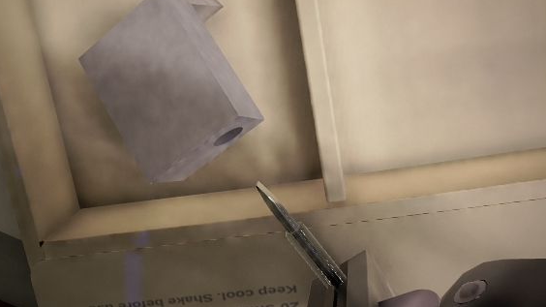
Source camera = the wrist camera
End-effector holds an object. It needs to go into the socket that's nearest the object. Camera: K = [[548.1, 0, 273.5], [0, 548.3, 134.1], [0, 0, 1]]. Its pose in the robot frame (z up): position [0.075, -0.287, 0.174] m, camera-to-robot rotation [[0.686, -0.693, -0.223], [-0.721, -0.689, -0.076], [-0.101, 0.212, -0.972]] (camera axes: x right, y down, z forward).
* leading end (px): (257, 183)
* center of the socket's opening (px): (228, 136)
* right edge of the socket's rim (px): (242, 127)
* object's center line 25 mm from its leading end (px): (325, 268)
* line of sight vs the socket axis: 75 deg
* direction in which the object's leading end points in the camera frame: [-0.60, -0.77, -0.22]
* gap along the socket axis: 12.0 mm
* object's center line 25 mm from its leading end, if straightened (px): (321, 288)
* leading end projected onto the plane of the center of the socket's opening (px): (228, 136)

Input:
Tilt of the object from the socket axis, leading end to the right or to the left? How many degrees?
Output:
left, 7 deg

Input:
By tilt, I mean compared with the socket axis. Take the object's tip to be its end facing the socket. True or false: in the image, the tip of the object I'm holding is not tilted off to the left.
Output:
False

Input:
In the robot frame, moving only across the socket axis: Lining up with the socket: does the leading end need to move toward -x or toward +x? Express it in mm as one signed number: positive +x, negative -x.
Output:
0.0

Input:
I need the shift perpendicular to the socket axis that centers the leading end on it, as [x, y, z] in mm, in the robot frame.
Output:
[0.0, 0.0, 0.0]

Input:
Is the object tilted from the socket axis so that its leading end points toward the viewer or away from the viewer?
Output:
toward

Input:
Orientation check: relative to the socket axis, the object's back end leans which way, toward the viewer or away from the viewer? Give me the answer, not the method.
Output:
away

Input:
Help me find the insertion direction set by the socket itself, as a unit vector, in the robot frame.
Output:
[0.16, 0.93, -0.34]

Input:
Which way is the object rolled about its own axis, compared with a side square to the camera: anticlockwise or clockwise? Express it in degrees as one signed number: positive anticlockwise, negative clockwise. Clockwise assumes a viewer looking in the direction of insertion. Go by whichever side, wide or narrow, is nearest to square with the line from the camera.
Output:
21
